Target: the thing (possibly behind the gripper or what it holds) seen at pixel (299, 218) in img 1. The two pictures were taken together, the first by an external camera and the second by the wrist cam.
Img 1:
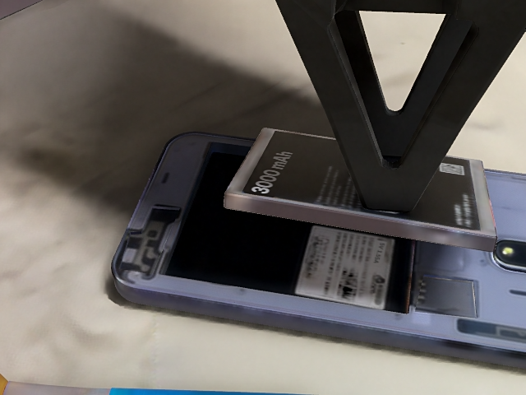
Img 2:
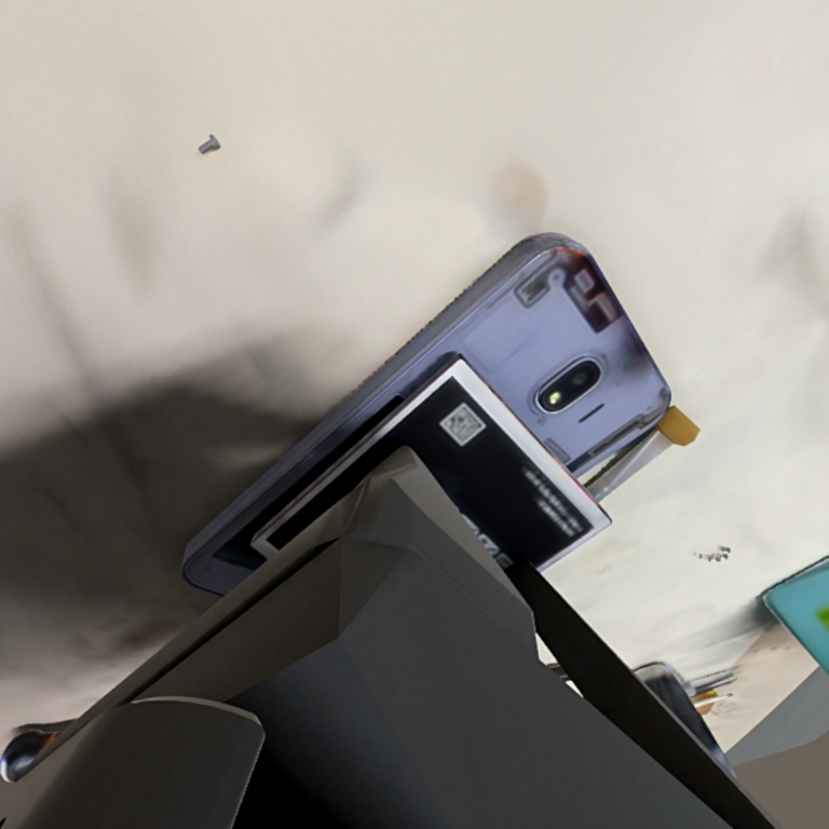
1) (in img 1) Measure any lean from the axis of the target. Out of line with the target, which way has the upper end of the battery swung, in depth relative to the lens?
Away from the lens
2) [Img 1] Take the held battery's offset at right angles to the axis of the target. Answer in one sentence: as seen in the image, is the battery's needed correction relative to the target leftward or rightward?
Its needed correction is leftward.
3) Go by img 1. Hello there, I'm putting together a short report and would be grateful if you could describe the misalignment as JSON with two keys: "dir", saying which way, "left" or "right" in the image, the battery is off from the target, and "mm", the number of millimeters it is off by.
{"dir": "right", "mm": 20.3}
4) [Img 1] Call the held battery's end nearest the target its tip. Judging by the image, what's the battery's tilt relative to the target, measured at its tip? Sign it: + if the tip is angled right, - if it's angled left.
-4°
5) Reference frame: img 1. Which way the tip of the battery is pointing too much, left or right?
It points too much to the left.
